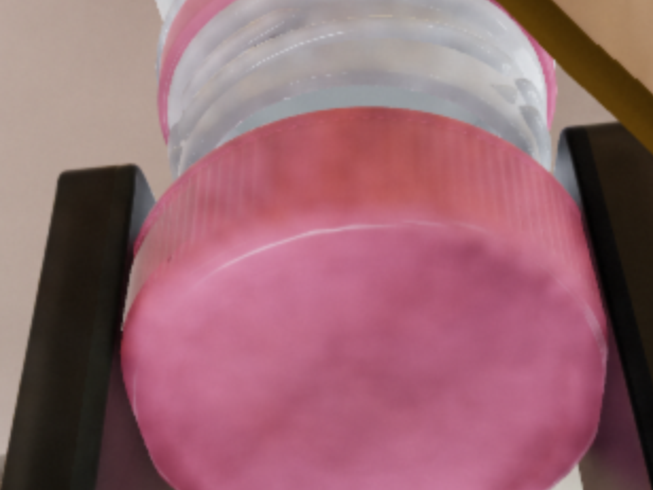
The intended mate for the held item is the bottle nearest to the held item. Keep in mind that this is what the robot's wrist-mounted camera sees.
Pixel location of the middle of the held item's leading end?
(361, 315)
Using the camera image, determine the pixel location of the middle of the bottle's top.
(359, 208)
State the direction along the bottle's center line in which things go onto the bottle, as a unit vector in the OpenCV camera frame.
[0.00, -0.84, 0.54]
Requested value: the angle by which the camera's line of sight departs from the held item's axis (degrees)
41.6
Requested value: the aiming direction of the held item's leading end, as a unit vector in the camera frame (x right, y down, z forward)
[0.01, -0.67, 0.75]
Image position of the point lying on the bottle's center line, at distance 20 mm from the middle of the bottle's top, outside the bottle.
(365, 391)
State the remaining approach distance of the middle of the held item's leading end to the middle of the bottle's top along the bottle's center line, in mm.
12.6 mm
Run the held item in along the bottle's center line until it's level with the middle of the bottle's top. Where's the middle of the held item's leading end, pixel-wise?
(357, 205)
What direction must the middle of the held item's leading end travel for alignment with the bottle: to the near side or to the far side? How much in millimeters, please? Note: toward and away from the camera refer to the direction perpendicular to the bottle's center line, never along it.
0.4 mm to the far side
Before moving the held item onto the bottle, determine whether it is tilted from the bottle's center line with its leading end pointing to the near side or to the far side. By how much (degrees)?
15.5° to the far side
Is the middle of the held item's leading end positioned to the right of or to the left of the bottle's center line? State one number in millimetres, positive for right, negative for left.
-0.1
